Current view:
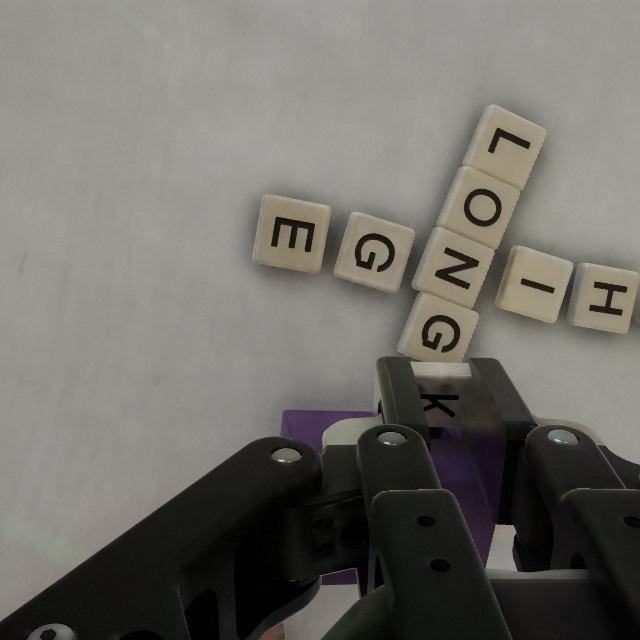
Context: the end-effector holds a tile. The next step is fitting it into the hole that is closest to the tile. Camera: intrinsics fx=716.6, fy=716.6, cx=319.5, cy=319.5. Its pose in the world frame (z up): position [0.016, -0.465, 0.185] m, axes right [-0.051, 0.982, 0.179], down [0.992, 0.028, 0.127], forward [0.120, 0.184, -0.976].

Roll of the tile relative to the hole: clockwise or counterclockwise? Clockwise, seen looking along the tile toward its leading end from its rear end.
Clockwise
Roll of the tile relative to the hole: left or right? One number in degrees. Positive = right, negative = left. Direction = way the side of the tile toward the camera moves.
-10.2
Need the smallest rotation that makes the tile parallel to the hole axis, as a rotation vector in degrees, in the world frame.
[-3, -24, -9]
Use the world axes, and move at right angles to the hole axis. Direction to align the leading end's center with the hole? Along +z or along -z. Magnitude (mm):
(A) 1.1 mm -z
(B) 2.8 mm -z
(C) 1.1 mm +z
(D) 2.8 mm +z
A
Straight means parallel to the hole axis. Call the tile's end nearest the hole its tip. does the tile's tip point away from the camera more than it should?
yes
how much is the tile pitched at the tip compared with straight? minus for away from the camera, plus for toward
-25.8°
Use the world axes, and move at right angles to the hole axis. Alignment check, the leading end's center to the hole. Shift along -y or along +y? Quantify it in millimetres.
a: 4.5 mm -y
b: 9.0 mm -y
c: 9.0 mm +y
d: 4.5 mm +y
a
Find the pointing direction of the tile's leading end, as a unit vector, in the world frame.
[0.79, 0.14, -0.60]
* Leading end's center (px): (427, 420)
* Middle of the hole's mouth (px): (406, 430)
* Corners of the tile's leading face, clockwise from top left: (387, 412), (464, 414), (467, 430), (388, 427)
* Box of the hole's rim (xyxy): [359, 422, 453, 439]
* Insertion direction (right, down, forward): [-0.11, 0.94, 0.33]
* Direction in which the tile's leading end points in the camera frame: [-0.01, 0.71, 0.70]
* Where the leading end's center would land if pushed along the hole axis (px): (424, 433)
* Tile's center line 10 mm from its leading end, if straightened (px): (433, 384)
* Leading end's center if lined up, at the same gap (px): (408, 418)
